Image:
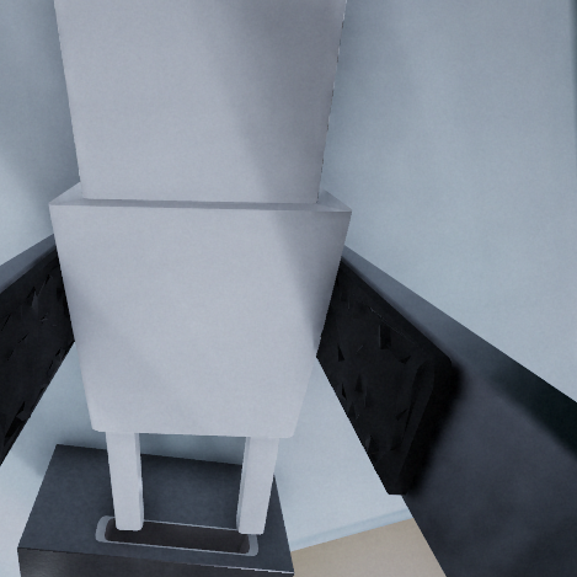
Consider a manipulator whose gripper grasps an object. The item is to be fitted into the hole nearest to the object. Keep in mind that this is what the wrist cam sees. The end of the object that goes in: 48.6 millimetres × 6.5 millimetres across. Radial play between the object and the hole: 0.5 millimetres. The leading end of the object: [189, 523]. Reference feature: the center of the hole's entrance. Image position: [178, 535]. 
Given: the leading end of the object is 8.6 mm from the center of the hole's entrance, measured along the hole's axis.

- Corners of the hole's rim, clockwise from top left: [108, 517], [247, 531], [250, 554], [103, 540]
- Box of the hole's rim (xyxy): [103, 517, 250, 554]
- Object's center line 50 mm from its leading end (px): [190, 411]
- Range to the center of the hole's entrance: 15.2 cm
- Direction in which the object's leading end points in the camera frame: [-0.01, 0.88, 0.47]
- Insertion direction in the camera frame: [-0.16, 0.86, 0.49]
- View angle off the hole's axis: 28 degrees
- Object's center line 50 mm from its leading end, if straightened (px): [219, 418]
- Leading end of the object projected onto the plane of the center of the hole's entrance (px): [186, 537]
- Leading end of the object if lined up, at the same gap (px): [182, 521]
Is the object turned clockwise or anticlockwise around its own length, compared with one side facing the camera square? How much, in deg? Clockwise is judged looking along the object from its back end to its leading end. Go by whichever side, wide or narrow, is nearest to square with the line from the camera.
Clockwise, 1 degree
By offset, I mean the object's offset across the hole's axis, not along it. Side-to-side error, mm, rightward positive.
3 mm
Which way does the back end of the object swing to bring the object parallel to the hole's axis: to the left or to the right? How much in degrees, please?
Right, 9 degrees
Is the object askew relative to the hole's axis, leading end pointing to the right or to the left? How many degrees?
Right, 9 degrees
